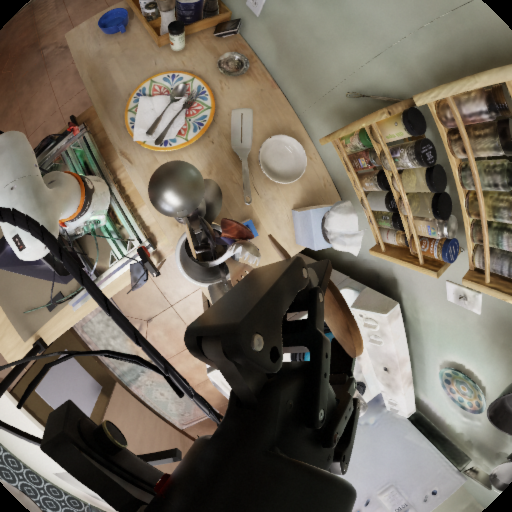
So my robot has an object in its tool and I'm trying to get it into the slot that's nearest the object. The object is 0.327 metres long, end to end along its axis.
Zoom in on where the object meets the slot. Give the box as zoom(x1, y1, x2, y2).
zoom(210, 180, 310, 280)
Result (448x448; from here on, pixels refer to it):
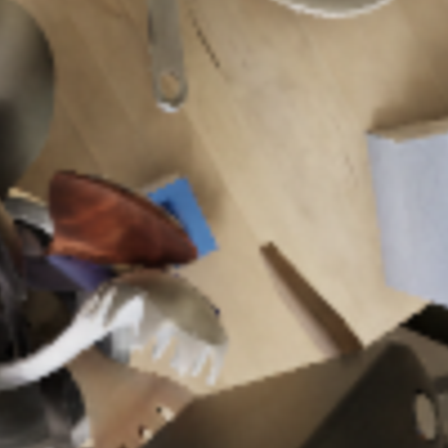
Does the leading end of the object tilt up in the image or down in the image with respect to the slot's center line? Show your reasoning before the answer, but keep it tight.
Leading end at [276, 269]
50 mm back along its center line: [298, 294]
If it were straight, that would be at [314, 288]
The difference has a component of 5.8 px down in the image
At about 2.66 px/mm, that's 5.8 / 2.66 = 2.2 mm
Its rear end leans asin(2.2 / 50) = 3° that way, so its leading end points up in the image
Answer: Up
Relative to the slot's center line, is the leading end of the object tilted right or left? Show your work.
Leading end at [276, 269]
50 mm back along its center line: [298, 294]
If it were straight, that would be at [314, 288]
The difference has a component of 16.2 px left
At about 2.56 px/mm, that's 16.2 / 2.56 = 6.3 mm
Its rear end leans asin(6.3 / 50) = 7° that way, so its leading end points right
Answer: Right
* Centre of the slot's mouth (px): [174, 223]
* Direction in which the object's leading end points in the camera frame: [-0.10, -0.25, 0.96]
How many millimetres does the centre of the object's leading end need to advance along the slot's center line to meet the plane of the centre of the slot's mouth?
Hard to tell when looking along the axis: roughly 178 to 245 mm. A side view would help.
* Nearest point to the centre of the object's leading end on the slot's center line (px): [278, 273]
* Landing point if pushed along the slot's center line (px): [173, 220]
